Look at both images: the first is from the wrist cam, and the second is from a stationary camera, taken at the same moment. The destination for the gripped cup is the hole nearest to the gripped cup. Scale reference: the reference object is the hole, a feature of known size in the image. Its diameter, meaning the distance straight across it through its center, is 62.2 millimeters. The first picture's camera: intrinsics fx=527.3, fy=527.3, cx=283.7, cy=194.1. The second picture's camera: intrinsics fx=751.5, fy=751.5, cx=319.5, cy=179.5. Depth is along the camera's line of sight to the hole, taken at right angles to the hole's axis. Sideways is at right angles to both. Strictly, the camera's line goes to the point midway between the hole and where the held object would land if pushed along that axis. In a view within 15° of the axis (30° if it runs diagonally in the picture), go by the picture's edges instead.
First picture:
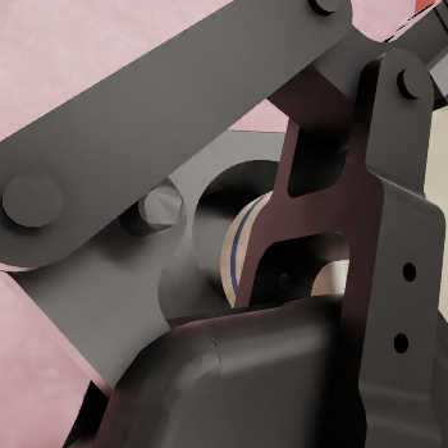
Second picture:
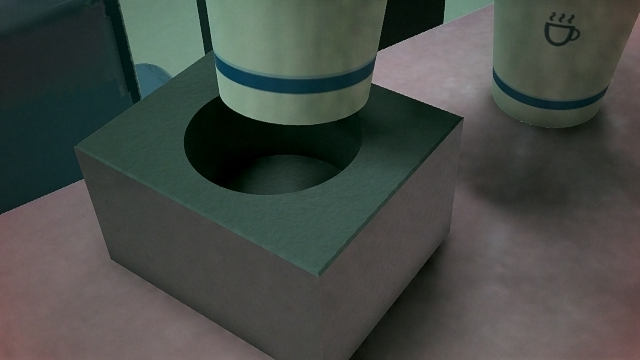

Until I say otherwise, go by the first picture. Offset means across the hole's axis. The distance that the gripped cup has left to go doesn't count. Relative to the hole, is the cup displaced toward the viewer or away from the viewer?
Toward the viewer
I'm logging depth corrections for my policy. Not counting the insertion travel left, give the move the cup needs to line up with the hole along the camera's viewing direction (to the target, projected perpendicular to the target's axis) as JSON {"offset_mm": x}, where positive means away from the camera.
{"offset_mm": 5}
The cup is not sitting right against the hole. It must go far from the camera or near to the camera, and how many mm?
Far from the camera, by 5 mm.
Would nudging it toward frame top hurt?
No
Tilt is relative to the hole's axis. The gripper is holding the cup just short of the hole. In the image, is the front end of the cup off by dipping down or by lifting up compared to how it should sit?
up
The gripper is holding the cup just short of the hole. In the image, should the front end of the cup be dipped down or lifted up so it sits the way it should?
down
